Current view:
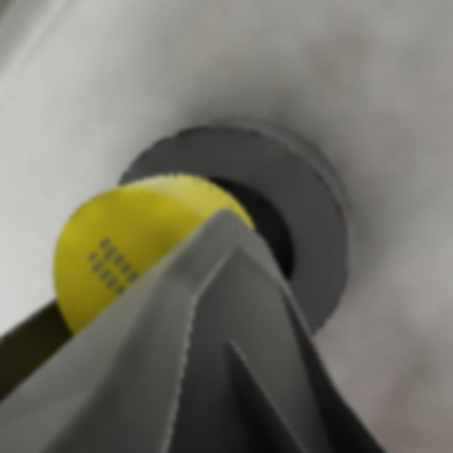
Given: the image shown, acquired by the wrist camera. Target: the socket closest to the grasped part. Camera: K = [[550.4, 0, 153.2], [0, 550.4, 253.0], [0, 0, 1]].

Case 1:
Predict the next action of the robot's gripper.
Tilt the grasped part's rear end 4° right and 5° down in the image, pivoting on its leading end. Shift the grasped part 7 mm down in the image. Then guide it straight in.

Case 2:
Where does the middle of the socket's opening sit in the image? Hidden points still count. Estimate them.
(217, 253)

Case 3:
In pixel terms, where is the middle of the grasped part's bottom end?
(179, 259)

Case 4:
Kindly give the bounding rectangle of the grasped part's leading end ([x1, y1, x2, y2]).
[105, 174, 263, 340]

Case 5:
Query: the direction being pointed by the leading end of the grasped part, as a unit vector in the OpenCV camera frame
[0.44, -0.22, 0.87]

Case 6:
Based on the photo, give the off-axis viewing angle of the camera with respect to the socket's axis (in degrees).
25°

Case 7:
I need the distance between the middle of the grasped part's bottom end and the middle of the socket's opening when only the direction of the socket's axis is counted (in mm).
25 mm

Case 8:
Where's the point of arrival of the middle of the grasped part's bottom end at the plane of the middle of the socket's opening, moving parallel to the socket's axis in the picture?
(215, 223)

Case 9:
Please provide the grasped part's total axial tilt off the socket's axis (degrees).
7°
